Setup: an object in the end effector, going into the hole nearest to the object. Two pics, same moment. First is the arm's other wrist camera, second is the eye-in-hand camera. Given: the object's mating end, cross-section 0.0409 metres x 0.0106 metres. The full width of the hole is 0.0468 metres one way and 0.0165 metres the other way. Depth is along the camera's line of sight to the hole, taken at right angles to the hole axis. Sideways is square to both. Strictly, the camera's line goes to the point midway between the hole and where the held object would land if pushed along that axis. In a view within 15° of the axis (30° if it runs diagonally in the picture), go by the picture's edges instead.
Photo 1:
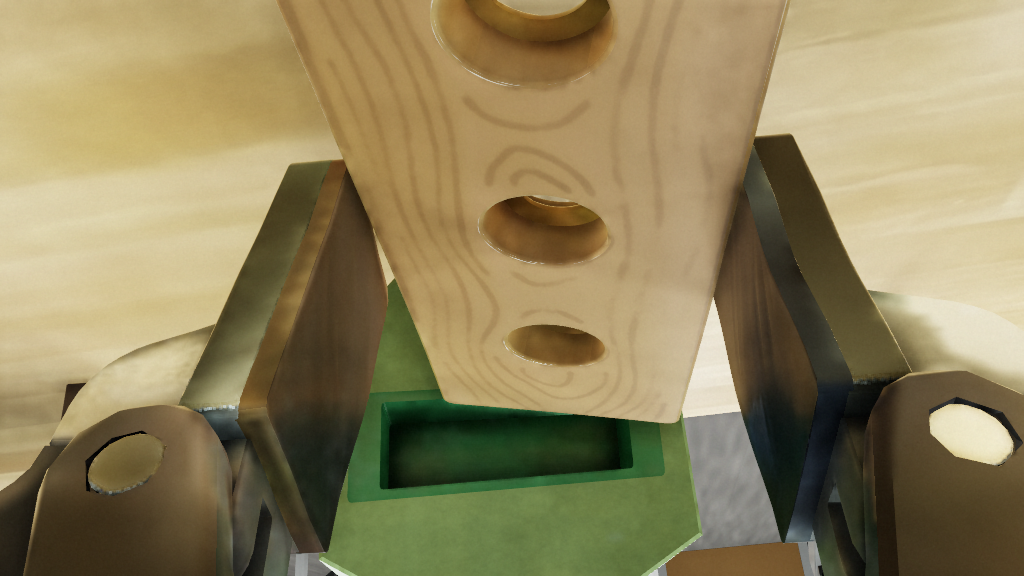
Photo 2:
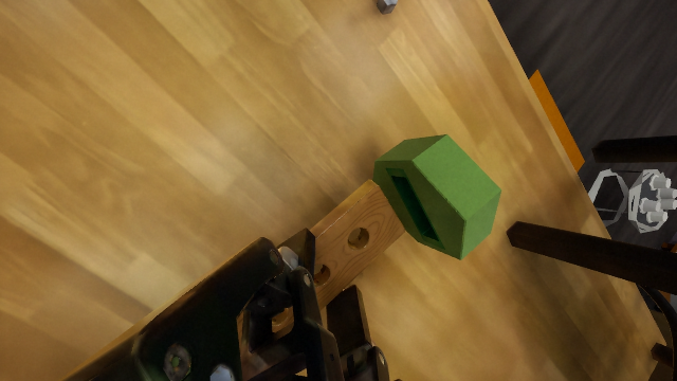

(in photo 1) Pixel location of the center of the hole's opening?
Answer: (506, 437)

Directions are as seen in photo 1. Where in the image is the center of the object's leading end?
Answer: (563, 390)

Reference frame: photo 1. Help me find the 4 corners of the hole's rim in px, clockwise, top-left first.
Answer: (380, 402), (624, 389), (635, 473), (379, 489)

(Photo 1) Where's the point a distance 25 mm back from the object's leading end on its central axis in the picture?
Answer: (558, 327)

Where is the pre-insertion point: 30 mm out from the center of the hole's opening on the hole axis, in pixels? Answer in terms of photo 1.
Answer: (510, 382)

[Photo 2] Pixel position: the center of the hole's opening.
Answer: (415, 208)

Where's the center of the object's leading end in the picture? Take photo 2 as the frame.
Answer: (389, 204)

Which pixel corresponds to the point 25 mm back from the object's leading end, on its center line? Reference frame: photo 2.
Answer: (359, 231)

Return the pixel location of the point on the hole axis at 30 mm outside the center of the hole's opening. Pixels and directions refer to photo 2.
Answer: (378, 238)

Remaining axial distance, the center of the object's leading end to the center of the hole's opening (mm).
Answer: 11 mm

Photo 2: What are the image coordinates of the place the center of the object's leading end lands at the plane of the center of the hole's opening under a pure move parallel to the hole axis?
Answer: (403, 193)

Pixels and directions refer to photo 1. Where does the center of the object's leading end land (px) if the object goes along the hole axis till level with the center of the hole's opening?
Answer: (558, 410)

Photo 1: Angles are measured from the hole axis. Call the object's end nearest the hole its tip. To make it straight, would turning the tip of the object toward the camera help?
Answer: No

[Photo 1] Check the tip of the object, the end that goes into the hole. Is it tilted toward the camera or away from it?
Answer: Toward the camera

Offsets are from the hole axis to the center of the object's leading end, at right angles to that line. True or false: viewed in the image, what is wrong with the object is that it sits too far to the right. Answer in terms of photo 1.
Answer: True

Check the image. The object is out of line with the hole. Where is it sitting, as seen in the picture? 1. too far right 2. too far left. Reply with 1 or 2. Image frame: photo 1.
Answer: 1

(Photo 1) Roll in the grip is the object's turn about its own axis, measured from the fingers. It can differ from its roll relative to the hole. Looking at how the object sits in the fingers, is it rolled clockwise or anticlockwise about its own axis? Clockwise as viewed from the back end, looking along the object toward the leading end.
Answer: clockwise

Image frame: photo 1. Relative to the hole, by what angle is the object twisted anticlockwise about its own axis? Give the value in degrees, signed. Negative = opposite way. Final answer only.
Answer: -13

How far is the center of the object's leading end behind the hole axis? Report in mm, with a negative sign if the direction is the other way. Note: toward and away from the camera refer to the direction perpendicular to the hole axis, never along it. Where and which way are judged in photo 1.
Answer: +7

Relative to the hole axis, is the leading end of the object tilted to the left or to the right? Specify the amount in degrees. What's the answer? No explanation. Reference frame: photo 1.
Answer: right, 7°

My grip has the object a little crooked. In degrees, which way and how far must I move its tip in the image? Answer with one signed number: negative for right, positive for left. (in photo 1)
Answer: 7°
